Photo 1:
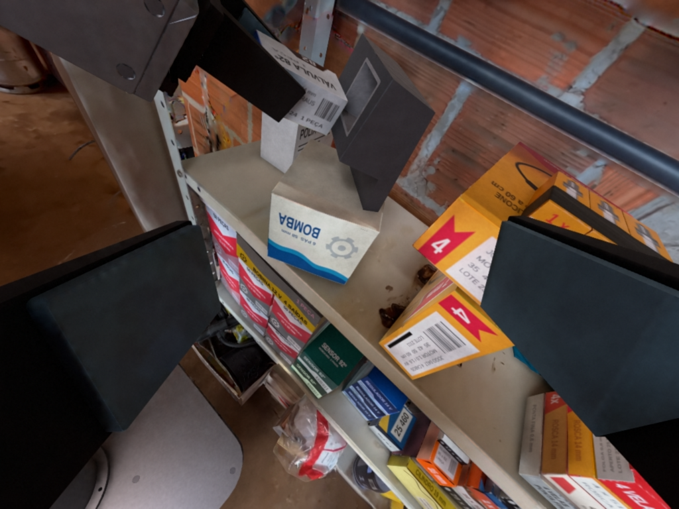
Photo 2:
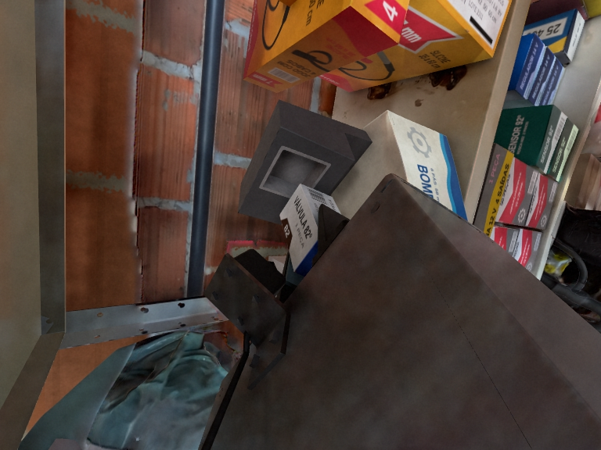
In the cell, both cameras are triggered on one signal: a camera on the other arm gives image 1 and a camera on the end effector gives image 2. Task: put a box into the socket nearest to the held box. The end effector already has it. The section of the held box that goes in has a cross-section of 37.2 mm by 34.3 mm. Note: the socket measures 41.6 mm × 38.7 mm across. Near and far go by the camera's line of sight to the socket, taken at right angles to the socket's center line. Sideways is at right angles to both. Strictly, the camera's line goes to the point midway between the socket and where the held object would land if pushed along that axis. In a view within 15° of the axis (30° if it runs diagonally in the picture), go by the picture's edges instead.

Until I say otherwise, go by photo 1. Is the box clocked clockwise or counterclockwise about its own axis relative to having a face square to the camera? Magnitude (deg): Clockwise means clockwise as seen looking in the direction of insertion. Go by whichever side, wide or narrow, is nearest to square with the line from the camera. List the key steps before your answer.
Across its leading end, its midline runs from (321, 122) to (342, 87)
Square to the camera, that would run from (324, 126) to (338, 84)
So it's rolled about 24° clockwise
Answer: Clockwise, 24°
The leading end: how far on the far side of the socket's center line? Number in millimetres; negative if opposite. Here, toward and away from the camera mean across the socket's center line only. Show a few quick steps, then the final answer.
Photo 1: leading end at (331, 105), socket at (356, 97)
Photo 2: leading end at (305, 206), socket at (294, 176)
Let g be the gap along the axis, d the offset away from photo 1's camera, and s the offset downward in photo 1
s ≈ 15.3 mm
In photo 1 it looks 16.5 mm out along the axis: 0.92 g + 0.38 d - 0.01 s = 16.5
In photo 2 it looks 26.8 mm out along the axis: 0.62 g + 0.75 d + 0.22 s = 26.8
Solving: g = 7.9 mm, d = 24.7 mm
Answer: 24.7
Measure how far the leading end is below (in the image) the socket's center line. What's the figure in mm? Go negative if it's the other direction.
15.3
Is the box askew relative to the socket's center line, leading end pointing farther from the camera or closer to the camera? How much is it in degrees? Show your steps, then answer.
If it were straight, the box would be seen about 71° from end-on
It's seen about 58° from end-on
Its tail end leans 71 - 58 = 13° closer to the camera, so its leading end points farther from the camera
Answer: Farther, 13°
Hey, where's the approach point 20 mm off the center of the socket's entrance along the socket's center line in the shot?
(335, 83)
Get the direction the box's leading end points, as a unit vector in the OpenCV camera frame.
[0.76, 0.00, 0.64]
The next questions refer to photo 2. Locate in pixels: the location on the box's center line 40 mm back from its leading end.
(316, 233)
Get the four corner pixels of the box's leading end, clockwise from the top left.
(300, 181), (332, 197), (310, 227), (279, 214)
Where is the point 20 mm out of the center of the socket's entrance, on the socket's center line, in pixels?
(295, 192)
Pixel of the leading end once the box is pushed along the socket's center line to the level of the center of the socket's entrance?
(305, 199)
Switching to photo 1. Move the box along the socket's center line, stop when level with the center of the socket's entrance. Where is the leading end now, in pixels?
(338, 110)
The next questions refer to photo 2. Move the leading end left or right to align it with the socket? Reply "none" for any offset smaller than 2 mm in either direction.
Left
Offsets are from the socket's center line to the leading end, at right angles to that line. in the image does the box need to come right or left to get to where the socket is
left
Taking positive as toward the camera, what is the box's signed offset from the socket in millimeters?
-28.1 mm
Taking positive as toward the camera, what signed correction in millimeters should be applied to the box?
+28.1 mm
